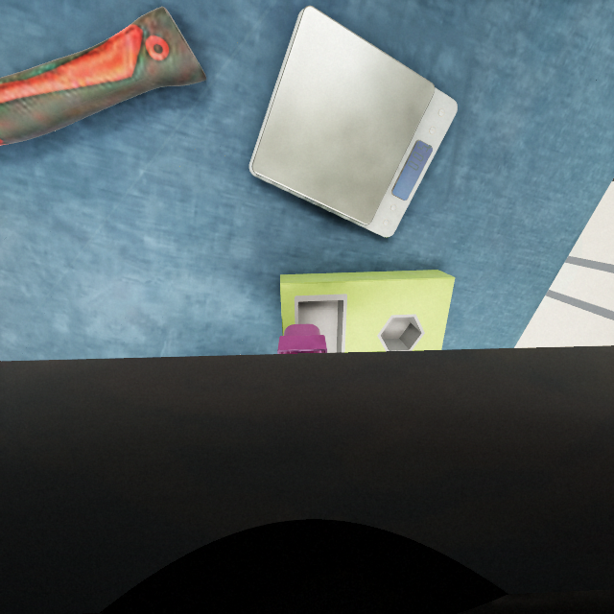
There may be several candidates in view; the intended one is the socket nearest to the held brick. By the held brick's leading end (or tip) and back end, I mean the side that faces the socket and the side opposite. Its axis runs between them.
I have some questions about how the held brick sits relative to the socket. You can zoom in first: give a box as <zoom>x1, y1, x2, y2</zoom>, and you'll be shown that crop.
<zoom>250, 280, 390, 420</zoom>
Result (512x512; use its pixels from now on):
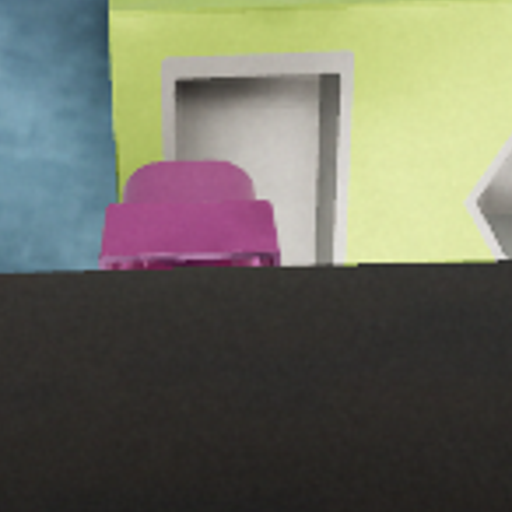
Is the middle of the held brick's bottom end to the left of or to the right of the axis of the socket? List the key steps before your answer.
Leading end at [191, 280], socket at [256, 213]
Gap along the axis ≈ 18.1 mm
Pushed straight in, it lands at [185, 240]
Its miss has a component of 75.5 px to the left
Scale that way ≈ 4.28 px/mm
Offset = 75.5 / 4.28 = 17.6 mm
Answer: Left
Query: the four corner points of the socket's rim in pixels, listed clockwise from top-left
[173, 79], [341, 72], [330, 332], [179, 341]
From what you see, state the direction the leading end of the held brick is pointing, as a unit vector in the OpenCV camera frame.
[-0.03, -0.40, 0.91]
